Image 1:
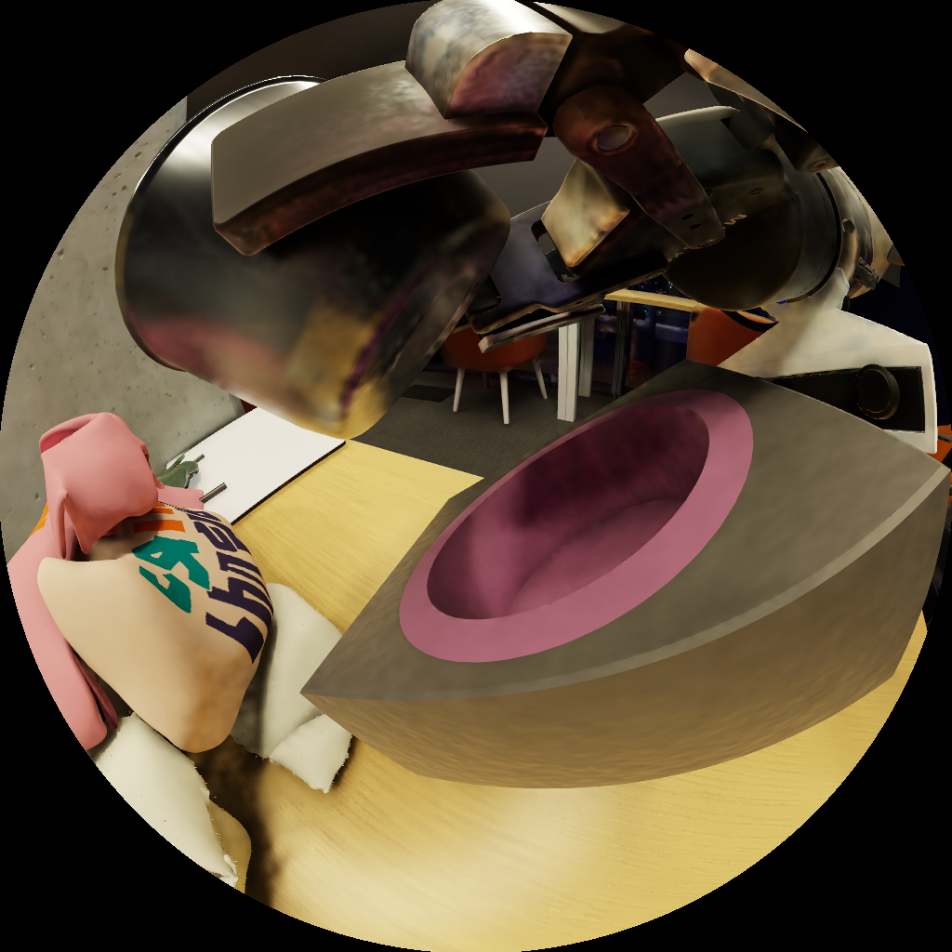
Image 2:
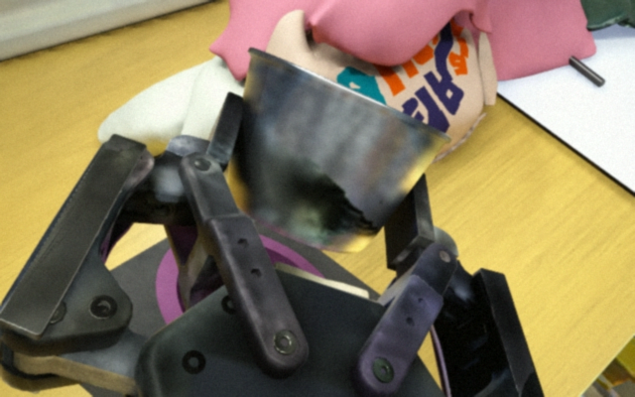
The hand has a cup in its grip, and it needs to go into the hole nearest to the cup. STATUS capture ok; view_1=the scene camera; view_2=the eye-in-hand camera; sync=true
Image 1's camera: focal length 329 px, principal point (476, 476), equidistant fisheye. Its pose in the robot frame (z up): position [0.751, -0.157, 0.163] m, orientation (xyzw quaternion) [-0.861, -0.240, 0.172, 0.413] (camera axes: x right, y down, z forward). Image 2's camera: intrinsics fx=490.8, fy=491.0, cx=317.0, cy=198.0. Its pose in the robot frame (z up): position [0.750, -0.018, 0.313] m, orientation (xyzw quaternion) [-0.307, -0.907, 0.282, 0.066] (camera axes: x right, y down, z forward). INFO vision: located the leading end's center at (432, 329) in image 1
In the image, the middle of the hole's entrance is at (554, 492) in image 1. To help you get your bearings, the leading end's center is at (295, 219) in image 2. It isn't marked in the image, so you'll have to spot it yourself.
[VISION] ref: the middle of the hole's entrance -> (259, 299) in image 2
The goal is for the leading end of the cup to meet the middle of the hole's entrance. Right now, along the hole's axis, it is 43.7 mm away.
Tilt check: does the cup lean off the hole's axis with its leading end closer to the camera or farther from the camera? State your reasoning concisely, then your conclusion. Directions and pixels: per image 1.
If it were straight, the cup would be seen about 105° from end-on
It's seen about 101° from end-on
Its back end leans 105 - 101 = 4° closer to the camera, so its leading end points farther from the camera
Final answer: farther
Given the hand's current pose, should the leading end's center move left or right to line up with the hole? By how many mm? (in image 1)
right, 1.2 mm
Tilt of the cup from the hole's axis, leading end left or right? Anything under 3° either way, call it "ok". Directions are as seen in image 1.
right
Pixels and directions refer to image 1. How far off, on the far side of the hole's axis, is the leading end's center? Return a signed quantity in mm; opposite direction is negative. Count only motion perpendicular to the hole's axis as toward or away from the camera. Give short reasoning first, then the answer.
Image 1: leading end at (432, 329), hole at (554, 492)
Image 2: leading end at (295, 219), hole at (259, 299)
Let g be the gap along the axis, d the offset away from image 1's camera, and s the offset to the right in image 1
s ≈ -1.2 mm
In image 1 it looks 39.8 mm out along the axis: 0.94 g + 0.34 d = 39.8
In image 2 it looks -3.9 mm across the axis (right is positive): 0.99 d + 0.15 s = -3.9
Solving: g = 43.7 mm, d = -3.8 mm
Final answer: -3.8
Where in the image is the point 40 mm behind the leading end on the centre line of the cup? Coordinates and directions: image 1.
(295, 247)
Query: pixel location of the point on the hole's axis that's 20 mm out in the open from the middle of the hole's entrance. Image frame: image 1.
(504, 418)
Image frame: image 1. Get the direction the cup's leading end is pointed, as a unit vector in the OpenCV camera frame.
[0.81, 0.56, 0.18]
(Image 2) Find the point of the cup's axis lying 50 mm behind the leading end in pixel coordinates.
(348, 99)
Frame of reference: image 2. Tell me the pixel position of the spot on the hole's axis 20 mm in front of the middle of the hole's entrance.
(278, 267)
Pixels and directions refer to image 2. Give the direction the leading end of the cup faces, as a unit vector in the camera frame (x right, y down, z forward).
[-0.40, 0.89, 0.19]
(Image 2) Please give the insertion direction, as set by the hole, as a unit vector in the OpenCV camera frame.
[-0.45, 0.75, 0.48]
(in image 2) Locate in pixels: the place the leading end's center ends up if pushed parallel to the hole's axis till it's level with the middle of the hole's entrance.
(251, 293)
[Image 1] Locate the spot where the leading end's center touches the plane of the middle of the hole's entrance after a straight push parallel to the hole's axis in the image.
(553, 500)
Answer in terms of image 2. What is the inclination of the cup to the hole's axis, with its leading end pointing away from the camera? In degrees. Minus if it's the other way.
-17
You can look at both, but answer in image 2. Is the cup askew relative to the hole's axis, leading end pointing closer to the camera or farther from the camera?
closer
